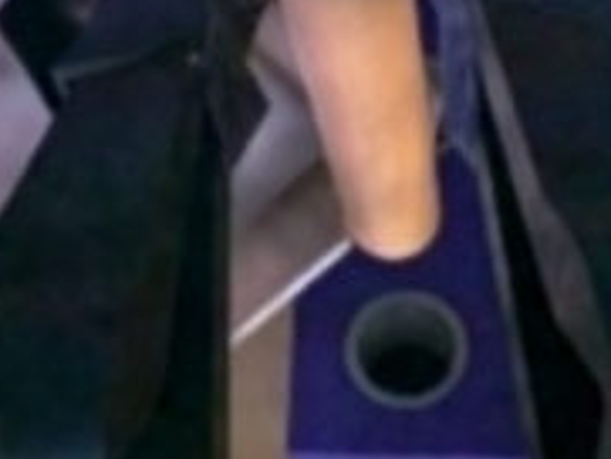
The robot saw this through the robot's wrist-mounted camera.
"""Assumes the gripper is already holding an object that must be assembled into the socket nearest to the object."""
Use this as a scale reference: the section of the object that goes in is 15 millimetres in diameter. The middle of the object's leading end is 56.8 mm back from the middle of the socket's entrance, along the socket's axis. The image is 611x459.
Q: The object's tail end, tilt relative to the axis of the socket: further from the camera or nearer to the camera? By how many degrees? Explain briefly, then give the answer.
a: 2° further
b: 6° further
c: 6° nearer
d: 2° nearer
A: If it were straight, the object would be seen about 19° from end-on
It's seen about 17° from end-on
Its tail end leans 19 - 17 = 2° nearer to the camera, so its leading end points further from the camera
Answer: d
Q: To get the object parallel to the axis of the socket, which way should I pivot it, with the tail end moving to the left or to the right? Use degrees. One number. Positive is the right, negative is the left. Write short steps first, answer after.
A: Leading end at (394, 216)
50 mm back along its center line: (366, 105)
If it were straight, that would be at (385, 93)
The difference has a component of 19.9 px to the left
At about 7.65 px/mm, that's 19.9 / 7.65 = 2.6 mm
Its tail end leans asin(2.6 / 50) = 3° that way, so its leading end points to the right
Answer: 3
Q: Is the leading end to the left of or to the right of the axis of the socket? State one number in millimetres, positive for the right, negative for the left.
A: -0.5
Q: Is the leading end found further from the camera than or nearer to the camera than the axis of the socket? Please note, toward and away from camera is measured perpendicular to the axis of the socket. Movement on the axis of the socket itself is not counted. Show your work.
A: Leading end at (394, 216), socket at (406, 348)
Gap along the axis ≈ 56.8 mm
Pushed straight in, it lands at (401, 313)
Its miss has a component of 35.8 px further from the camera
Scale that way ≈ 5.12 px/mm
Offset = 35.8 / 5.12 = 7.0 mm
Answer: Further
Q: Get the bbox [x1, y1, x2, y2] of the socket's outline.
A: [356, 301, 456, 396]
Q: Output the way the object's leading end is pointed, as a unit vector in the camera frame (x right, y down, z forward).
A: [0.03, 0.28, 0.96]
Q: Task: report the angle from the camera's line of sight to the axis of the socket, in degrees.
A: 14
